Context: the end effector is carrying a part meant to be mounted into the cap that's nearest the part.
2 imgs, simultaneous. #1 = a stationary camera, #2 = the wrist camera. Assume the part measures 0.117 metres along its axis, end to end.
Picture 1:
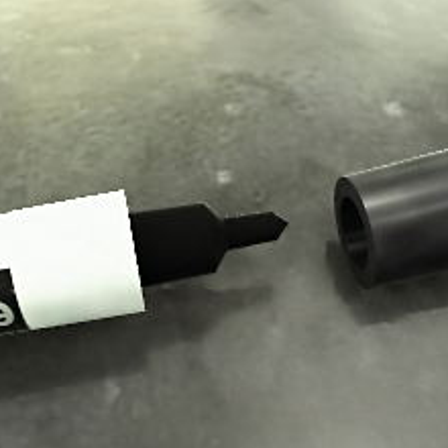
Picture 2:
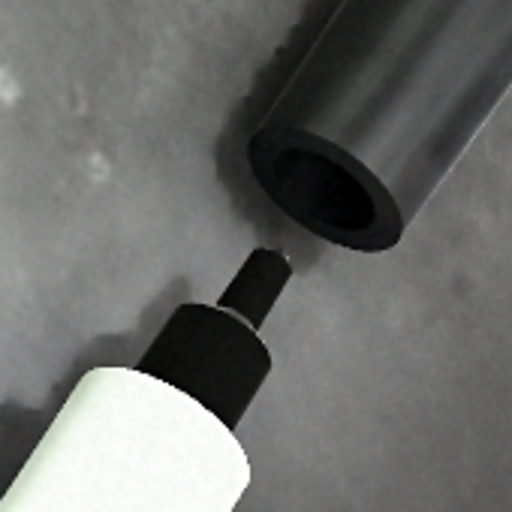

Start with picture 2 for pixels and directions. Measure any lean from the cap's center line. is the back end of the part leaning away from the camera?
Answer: no
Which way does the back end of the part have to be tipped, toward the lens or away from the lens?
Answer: Away from the lens
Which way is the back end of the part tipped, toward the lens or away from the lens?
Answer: Toward the lens
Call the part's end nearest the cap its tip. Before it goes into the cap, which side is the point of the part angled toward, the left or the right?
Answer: It's angled toward the left.
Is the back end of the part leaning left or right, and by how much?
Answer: Right, 2°
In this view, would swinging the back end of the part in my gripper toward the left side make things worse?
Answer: No
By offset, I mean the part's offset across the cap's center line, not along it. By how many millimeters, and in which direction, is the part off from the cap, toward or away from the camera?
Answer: 3.6 mm toward the camera
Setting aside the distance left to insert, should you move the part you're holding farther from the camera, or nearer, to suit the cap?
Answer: Farther
